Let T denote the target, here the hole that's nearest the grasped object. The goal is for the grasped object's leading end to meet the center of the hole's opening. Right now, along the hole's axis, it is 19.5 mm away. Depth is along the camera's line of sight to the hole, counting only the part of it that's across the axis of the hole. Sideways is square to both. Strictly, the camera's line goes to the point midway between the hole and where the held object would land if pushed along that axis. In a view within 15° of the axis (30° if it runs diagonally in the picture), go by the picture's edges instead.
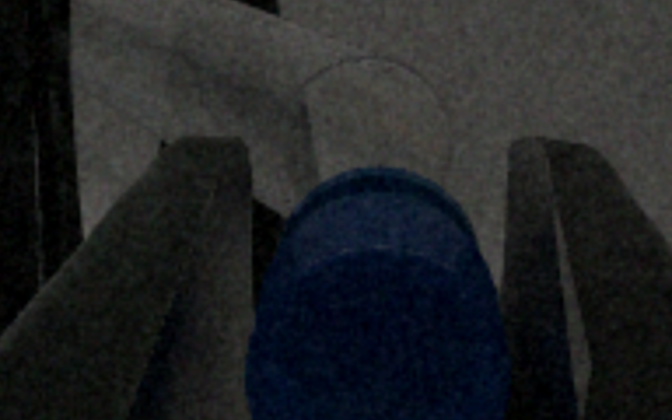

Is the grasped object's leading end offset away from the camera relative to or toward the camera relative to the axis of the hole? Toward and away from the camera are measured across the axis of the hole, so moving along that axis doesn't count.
Toward
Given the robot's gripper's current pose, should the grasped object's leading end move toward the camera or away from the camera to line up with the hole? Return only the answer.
Away
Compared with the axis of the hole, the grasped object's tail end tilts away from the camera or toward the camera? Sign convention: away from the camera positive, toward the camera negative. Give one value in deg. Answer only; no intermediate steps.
-15
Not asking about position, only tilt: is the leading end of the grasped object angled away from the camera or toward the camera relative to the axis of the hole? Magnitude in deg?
Away, 15 degrees
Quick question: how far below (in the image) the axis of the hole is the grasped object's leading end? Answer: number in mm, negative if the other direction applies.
4.7
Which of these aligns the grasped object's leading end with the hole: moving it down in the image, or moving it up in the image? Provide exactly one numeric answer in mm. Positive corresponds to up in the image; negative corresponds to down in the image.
4.7
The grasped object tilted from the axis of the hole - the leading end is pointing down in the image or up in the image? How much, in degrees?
Up, 17 degrees
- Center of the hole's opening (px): (364, 152)
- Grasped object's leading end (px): (378, 253)
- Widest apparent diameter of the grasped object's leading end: 201 px
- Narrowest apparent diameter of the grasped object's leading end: 190 px
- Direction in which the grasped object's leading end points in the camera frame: [0.02, -0.16, 0.99]
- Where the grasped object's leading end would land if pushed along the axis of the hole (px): (263, 185)
